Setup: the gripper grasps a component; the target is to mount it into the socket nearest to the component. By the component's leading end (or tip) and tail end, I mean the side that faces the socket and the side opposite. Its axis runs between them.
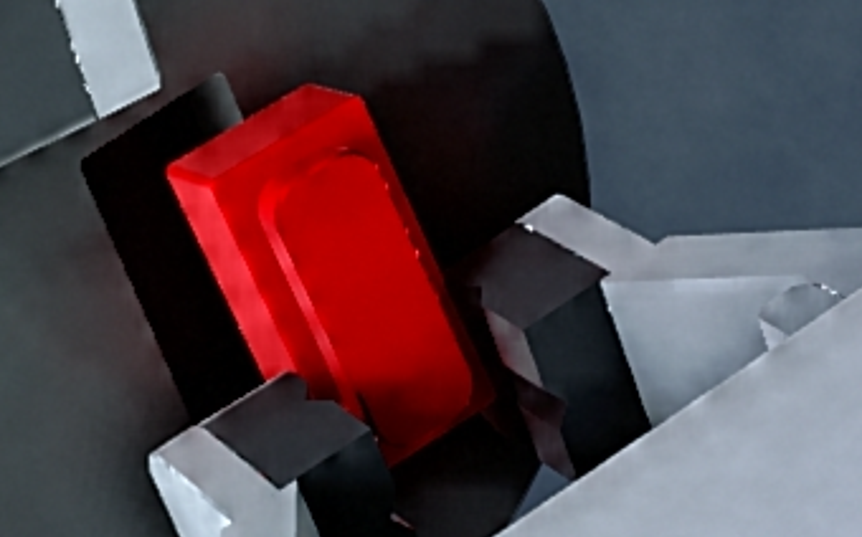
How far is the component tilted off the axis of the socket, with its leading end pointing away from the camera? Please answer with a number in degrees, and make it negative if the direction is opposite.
10
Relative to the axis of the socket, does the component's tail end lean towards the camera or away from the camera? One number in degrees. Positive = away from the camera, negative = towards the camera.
-10
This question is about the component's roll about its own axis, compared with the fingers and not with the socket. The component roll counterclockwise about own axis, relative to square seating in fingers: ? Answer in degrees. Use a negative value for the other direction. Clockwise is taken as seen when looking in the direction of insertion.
-1
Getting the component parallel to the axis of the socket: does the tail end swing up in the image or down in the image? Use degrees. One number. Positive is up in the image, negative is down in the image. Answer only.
4
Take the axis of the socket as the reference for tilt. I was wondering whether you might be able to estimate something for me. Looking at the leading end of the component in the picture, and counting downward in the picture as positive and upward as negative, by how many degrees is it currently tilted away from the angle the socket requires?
-4°
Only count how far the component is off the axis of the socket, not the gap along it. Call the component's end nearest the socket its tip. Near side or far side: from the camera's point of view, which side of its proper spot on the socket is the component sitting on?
Far side
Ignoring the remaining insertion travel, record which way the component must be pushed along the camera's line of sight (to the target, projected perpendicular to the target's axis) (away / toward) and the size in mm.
Toward, 7.9 mm
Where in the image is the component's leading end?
(309, 275)
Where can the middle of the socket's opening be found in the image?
(218, 271)
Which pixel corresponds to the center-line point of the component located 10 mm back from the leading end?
(357, 293)
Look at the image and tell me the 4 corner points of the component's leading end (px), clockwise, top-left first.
(162, 167), (311, 80), (448, 378), (307, 468)
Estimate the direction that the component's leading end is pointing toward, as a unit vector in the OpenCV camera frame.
[-0.38, -0.10, 0.92]
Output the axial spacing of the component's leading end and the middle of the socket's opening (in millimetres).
2.7
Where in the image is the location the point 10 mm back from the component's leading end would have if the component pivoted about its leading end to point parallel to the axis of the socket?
(375, 290)
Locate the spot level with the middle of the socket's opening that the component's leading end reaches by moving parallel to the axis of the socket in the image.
(291, 272)
